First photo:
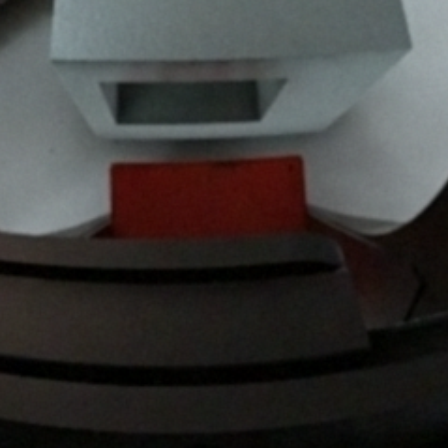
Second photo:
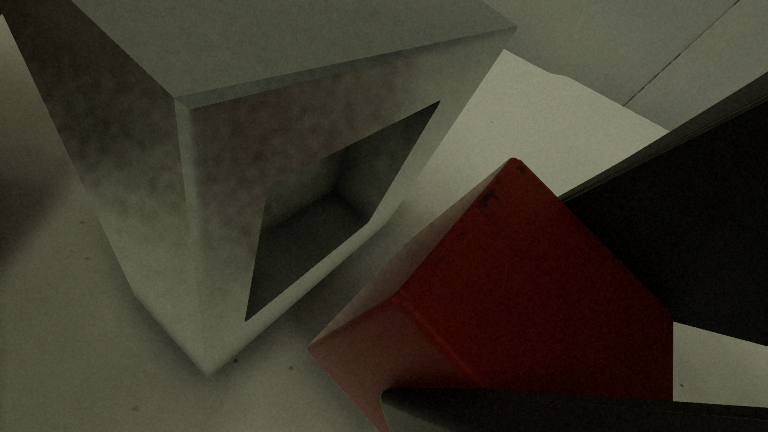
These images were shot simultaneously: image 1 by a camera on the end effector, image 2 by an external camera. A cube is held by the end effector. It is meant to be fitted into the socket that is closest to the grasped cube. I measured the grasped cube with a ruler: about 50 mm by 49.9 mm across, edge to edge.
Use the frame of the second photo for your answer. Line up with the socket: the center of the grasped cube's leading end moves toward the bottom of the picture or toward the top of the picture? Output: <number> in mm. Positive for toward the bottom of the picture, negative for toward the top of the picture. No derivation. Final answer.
2.7

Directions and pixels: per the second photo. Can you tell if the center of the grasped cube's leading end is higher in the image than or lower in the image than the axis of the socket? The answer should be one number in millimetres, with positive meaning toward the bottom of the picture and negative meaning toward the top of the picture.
-2.7

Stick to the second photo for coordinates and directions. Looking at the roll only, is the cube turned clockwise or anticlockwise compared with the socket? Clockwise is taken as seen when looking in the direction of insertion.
Anticlockwise

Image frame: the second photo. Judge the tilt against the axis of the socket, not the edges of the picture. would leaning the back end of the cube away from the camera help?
no

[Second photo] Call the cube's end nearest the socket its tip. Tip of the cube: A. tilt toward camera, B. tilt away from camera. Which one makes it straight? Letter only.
B

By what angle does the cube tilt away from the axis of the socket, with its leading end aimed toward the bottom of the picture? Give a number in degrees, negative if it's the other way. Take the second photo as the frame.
-4.5

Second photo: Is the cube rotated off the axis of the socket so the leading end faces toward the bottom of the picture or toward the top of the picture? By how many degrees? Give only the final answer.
4.5 degrees up

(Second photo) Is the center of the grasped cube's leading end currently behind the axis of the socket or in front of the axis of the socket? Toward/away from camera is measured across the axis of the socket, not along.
Behind

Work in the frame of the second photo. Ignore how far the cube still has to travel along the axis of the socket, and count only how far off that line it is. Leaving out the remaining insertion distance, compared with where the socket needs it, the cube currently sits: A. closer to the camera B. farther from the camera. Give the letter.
B
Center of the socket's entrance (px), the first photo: (191, 106)
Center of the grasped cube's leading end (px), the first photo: (206, 162)
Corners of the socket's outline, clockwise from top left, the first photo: (97, 81), (289, 77), (260, 121), (115, 124)
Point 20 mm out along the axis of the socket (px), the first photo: (193, 169)
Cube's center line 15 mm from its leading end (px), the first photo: (208, 211)
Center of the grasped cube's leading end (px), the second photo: (405, 255)
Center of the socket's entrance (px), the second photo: (342, 212)
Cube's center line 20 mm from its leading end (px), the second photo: (462, 316)
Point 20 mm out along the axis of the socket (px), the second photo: (403, 269)
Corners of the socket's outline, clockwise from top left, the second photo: (268, 185), (442, 99), (368, 222), (244, 323)
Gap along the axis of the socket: 18.0 mm
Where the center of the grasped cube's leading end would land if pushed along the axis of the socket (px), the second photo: (351, 206)
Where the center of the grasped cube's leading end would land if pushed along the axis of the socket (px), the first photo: (203, 106)
